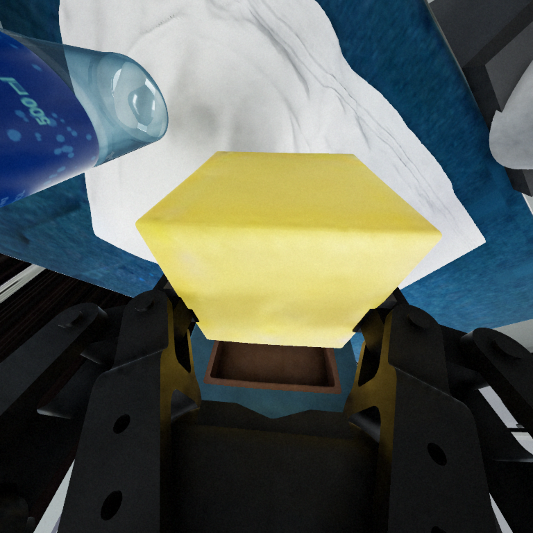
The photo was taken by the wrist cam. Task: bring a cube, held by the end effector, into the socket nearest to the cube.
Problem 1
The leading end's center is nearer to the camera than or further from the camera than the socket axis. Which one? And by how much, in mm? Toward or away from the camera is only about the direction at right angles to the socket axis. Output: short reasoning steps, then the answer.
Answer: Leading end at [275, 290], socket at [273, 323]
Gap along the axis ≈ 31.4 mm
Pushed straight in, it lands at [274, 314]
Its miss has a component of 9.1 px further from the camera
Scale that way ≈ 1.2 px/mm
Offset = 9.1 / 1.2 = 7.6 mm
=> Further, 7.6 mm

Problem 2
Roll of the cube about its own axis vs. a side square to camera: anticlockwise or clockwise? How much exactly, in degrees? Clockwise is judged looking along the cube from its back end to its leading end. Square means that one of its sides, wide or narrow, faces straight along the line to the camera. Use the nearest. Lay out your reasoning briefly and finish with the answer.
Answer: Across its leading end, its midline runs from [222, 287] to [329, 293]
Square to the camera, that would run from [223, 287] to [329, 294]
So it's rolled about 1° anticlockwise
=> Anticlockwise, 1°

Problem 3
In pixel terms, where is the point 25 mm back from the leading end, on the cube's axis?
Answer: [276, 263]

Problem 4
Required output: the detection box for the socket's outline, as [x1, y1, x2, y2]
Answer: [209, 282, 335, 388]

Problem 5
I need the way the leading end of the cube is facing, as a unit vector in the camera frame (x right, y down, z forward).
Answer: [0.00, 0.70, 0.71]
